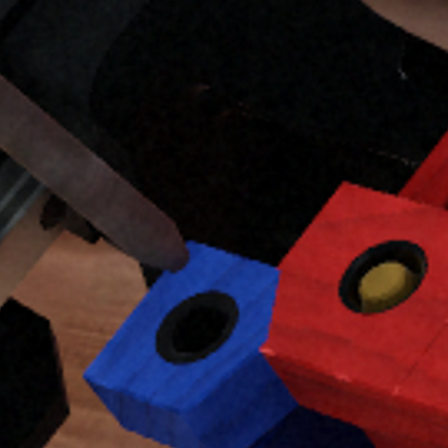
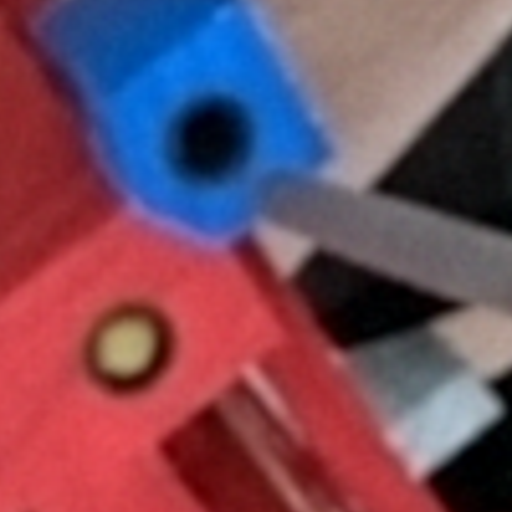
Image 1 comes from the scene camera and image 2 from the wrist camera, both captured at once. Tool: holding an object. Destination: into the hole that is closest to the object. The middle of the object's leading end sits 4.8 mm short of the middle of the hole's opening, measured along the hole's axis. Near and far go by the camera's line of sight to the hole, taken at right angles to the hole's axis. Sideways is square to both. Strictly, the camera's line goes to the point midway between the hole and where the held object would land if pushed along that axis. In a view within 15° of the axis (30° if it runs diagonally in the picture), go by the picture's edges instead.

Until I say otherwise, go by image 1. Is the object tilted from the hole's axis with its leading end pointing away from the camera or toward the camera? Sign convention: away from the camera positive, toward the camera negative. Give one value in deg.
-8
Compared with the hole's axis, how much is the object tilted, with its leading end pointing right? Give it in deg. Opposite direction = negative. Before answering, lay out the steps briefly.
Leading end at x=182, y=263
20 mm back along its center line: x=18, y=126
If it were straight, that would be at x=67, y=106
The difference has a component of 51.5 px left
At about 12.49 px/mm, that's 51.5 / 12.49 = 4.1 mm
Its rear end leans asin(4.1 / 20) = 12° that way, so its leading end points right
Answer: 12
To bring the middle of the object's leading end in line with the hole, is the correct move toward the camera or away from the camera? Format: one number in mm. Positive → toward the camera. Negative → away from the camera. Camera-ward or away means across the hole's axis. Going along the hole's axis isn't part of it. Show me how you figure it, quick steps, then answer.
Image 1: leading end at x=182, y=263, hole at x=196, y=327
Image 2: leading end at x=261, y=188, hole at x=210, y=141
Let g be the gap along the axis, d the offset away from image 1's camera, and s the offset to the right in image 1
s ≈ 2.2 mm
In image 1 it looks 5.1 mm out along the axis: 0.76 g + 0.65 d = 5.1
In image 2 it looks -0.6 mm across the axis (down is positive): -0.84 d + 0.54 s = -0.6
Solving: g = 4.9 mm, d = 2.1 mm
Answer: 2.1
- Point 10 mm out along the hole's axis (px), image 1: x=141, y=253
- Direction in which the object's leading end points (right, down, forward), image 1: [0.66, 0.55, 0.51]
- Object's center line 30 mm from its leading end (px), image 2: x=465, y=264
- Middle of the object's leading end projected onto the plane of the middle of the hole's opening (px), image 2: x=239, y=162
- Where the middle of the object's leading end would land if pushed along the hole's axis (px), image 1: x=208, y=299
